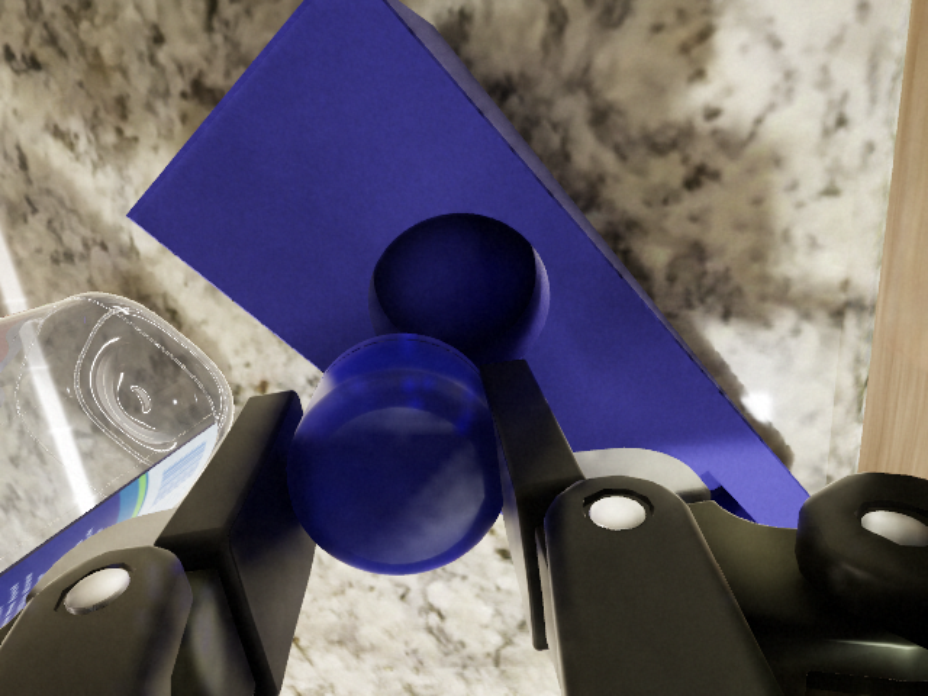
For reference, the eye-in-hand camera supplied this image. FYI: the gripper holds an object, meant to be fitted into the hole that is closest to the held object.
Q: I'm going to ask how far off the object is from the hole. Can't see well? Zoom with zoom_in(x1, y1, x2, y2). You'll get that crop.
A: zoom_in(40, 40, 600, 600)
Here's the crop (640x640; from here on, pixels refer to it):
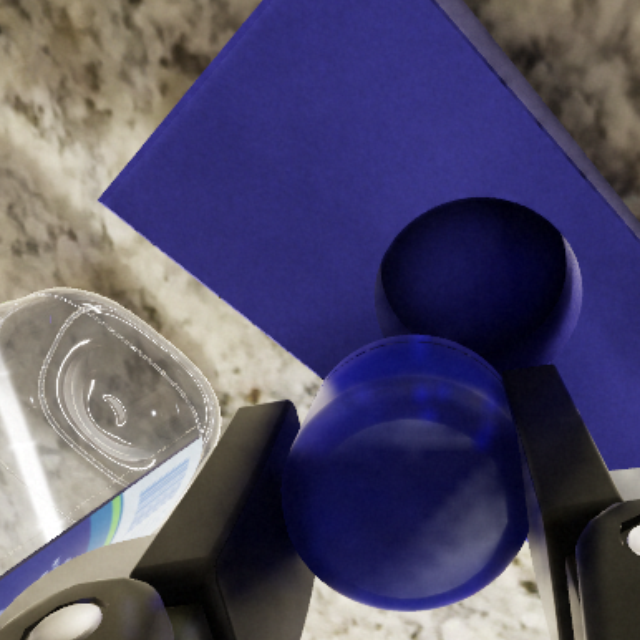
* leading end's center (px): (415, 435)
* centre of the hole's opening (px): (479, 300)
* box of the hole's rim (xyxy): [374, 197, 581, 390]
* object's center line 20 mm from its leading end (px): (410, 502)
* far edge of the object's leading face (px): (421, 529)
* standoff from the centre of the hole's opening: 12.6 mm
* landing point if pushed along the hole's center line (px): (416, 392)
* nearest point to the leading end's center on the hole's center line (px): (485, 336)

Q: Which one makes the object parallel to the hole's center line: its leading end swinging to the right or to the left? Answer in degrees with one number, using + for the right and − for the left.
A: 0

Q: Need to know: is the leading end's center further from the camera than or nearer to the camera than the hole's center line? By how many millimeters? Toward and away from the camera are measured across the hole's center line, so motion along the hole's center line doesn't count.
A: further, 15.5 mm

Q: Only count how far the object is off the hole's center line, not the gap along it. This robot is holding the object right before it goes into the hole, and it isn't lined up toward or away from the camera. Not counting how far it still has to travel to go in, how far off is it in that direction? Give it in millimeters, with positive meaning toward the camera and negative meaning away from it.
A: -15.5 mm

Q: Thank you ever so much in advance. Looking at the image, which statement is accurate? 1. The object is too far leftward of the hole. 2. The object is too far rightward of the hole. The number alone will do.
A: 1

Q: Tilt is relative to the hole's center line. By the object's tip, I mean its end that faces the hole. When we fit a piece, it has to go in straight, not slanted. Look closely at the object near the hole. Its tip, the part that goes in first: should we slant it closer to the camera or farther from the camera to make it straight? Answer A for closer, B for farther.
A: A
